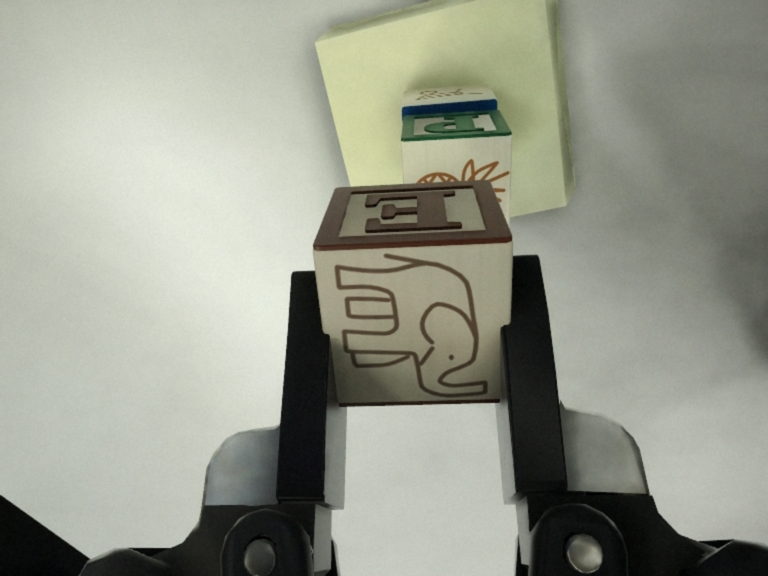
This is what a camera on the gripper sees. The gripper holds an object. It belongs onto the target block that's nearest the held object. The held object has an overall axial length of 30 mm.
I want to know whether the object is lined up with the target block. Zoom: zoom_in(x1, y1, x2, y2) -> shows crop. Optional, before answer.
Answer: zoom_in(250, 60, 610, 420)
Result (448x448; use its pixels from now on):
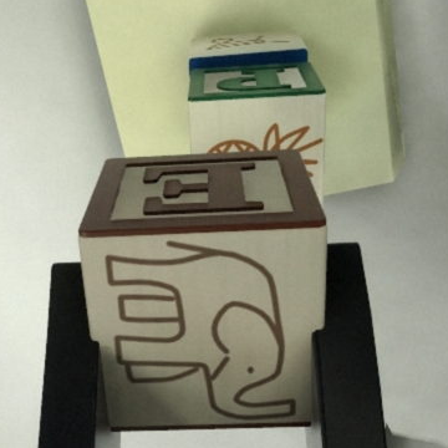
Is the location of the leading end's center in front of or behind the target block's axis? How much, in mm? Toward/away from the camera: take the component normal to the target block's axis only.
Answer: 4.1 mm in front
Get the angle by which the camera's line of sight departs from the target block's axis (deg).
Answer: 19
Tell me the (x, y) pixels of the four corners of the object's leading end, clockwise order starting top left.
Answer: (105, 158), (299, 148), (296, 318), (122, 325)
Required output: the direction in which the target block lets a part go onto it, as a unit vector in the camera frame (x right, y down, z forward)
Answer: [0.05, -0.47, 0.88]
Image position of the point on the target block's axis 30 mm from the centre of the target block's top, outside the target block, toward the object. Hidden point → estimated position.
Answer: (266, 212)
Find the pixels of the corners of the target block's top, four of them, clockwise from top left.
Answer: (186, 97), (327, 89), (323, 219), (194, 225)
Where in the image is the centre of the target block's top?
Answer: (257, 160)
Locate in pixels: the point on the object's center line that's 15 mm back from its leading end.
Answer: (205, 283)
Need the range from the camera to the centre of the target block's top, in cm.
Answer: 16.8 cm
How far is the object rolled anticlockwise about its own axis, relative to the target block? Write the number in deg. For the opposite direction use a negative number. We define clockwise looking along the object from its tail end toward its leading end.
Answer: 0
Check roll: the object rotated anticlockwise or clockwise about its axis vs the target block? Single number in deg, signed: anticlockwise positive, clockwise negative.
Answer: 0
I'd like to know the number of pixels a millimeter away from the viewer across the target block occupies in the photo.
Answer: 4.3
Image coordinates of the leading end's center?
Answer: (205, 242)
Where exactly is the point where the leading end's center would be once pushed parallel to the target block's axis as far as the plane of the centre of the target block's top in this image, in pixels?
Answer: (207, 147)
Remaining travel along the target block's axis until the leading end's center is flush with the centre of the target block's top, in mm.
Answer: 50.1 mm
